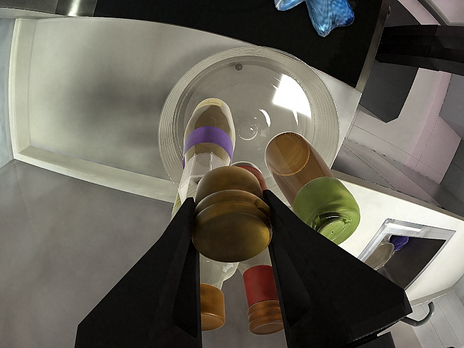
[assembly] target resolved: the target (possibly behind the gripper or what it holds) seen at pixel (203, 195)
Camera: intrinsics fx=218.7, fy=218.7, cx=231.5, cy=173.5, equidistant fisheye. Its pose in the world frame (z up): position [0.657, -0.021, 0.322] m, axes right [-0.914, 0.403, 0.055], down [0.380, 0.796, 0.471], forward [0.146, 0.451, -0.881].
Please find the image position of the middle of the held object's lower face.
(228, 193)

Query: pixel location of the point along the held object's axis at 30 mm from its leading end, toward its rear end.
(232, 235)

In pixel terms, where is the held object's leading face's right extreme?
(260, 193)

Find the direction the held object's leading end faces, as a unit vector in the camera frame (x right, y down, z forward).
[-0.06, -0.53, 0.85]

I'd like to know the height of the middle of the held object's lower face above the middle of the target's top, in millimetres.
4 mm

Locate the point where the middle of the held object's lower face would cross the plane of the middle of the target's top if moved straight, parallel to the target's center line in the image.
(228, 189)

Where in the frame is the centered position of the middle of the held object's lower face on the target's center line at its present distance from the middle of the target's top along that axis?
(203, 199)

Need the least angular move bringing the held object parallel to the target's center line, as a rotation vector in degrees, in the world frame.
[3, -1, 0]

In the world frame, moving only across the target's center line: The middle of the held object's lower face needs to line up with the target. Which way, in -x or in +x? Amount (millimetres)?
+x, 14 mm

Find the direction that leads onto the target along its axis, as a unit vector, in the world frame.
[0.00, 0.00, -1.00]

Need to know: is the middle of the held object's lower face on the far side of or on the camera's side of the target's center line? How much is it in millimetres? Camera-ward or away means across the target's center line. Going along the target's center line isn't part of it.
Camera's side, 5 mm

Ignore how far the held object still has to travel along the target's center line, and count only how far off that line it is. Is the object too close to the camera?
Yes.

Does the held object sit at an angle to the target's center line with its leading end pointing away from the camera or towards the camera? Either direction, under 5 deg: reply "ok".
ok

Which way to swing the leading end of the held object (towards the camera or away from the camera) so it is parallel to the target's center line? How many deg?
Away, 4 deg
